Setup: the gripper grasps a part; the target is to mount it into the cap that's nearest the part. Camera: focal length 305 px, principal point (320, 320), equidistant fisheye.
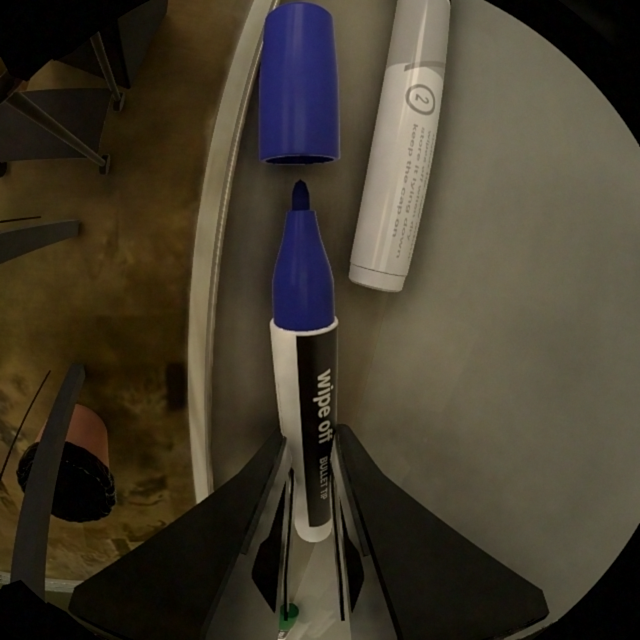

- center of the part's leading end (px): (300, 179)
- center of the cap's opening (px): (299, 160)
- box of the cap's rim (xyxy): [265, 155, 333, 163]
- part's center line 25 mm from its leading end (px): (302, 283)
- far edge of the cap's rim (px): (299, 163)
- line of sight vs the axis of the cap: 82.9°
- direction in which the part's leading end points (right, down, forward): [-0.01, -0.93, -0.37]
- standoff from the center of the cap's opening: 4 mm
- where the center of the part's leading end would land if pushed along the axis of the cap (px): (299, 160)

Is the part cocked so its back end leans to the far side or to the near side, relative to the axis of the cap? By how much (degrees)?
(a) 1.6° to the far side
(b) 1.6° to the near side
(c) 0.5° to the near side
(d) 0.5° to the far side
b

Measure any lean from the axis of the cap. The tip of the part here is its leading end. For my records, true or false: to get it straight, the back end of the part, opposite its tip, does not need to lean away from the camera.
False

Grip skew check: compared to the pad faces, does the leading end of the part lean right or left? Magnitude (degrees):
0.1° left

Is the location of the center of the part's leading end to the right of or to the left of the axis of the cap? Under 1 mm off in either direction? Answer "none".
none
